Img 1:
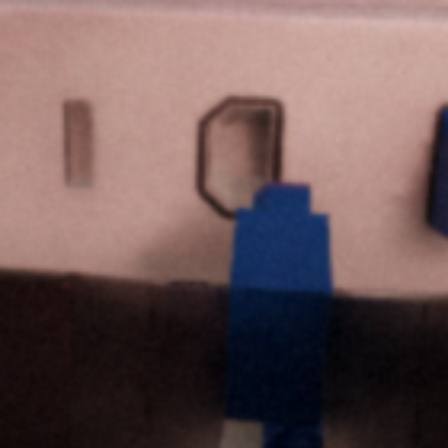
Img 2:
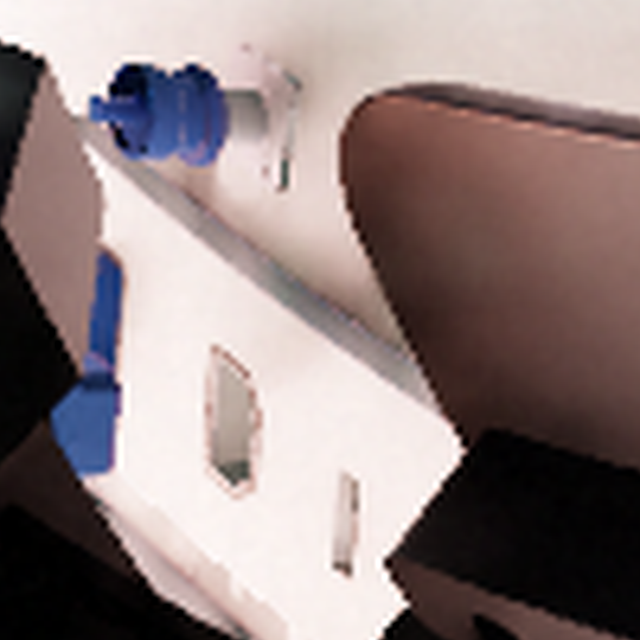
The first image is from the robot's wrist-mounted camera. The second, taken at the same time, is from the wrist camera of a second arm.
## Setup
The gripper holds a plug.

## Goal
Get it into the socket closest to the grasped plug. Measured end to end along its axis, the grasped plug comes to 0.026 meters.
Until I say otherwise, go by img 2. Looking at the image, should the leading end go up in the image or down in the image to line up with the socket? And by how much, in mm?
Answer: Down, 3.9 mm
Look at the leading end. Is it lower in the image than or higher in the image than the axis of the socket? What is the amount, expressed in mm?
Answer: Higher, 3.9 mm
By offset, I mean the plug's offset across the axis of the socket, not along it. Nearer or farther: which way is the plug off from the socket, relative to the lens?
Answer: Farther
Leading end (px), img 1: [279, 230]
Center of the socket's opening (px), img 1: [239, 159]
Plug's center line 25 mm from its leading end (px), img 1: [276, 352]
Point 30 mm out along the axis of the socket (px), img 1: [234, 257]
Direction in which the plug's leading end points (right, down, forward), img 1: [0.08, -0.41, 0.91]
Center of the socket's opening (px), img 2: [231, 428]
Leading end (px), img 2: [103, 418]
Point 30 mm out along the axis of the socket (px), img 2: [80, 450]
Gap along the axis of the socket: 21.2 mm
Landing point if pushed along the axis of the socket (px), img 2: [208, 405]
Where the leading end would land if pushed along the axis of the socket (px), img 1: [277, 164]
